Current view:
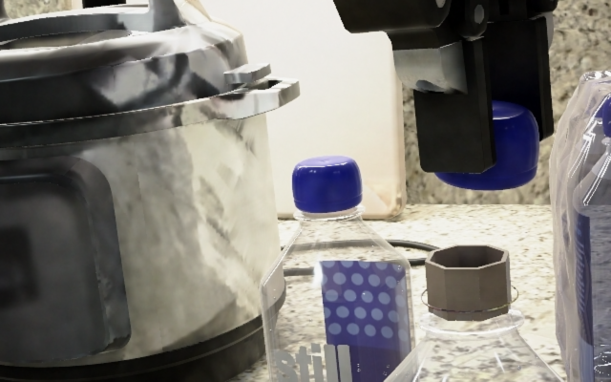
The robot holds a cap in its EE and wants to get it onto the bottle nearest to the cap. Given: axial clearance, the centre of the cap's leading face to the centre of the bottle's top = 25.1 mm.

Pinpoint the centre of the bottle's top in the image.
[466, 256]

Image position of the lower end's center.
[484, 174]

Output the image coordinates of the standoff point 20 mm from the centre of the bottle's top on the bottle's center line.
[463, 194]

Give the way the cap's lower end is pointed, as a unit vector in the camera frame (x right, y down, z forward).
[0.03, 0.94, 0.33]

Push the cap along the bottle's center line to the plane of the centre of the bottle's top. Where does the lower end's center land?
[488, 253]

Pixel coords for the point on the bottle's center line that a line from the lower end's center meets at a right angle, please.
[462, 177]

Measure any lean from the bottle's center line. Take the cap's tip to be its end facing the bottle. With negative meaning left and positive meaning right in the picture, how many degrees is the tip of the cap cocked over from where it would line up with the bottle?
-4.8°

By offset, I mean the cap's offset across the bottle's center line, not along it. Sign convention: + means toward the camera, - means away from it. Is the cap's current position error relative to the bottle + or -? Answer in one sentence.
The error is -.

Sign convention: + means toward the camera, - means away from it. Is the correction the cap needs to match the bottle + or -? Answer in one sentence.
The correction is +.

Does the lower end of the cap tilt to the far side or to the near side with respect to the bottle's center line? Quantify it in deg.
5.2 deg to the far side

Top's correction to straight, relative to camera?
5.2° away from the camera.
